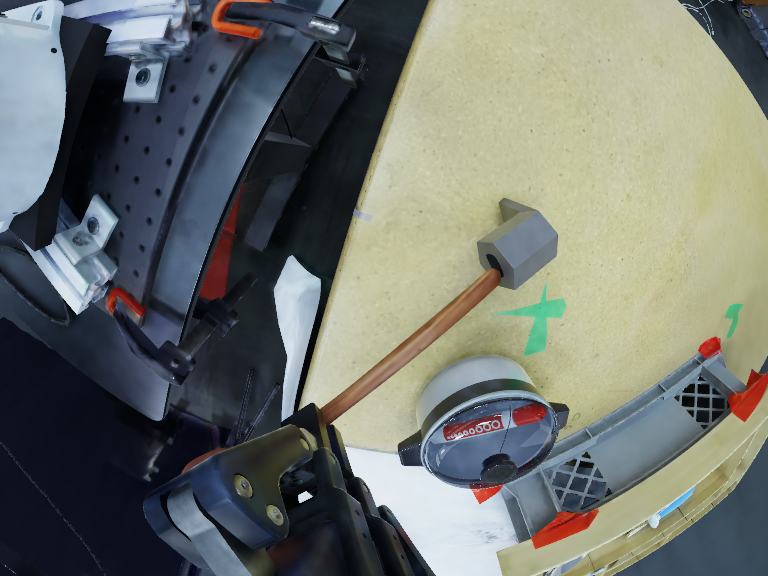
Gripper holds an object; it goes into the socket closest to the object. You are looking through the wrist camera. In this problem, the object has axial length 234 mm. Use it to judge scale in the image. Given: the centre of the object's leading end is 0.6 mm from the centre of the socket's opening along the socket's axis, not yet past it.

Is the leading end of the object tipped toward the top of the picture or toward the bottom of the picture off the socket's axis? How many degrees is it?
up, 4 deg

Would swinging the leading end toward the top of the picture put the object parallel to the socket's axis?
no

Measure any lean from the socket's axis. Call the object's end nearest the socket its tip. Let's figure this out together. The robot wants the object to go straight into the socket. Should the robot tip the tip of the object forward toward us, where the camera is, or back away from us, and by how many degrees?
Forward toward us, 7 degrees.

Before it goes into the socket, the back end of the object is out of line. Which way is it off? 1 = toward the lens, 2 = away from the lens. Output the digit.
1

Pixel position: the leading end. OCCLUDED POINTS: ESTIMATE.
(498, 272)

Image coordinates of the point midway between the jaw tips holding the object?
(309, 426)

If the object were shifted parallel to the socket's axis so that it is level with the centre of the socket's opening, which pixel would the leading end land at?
(499, 271)

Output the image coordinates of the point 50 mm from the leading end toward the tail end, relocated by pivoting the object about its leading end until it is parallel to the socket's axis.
(434, 319)
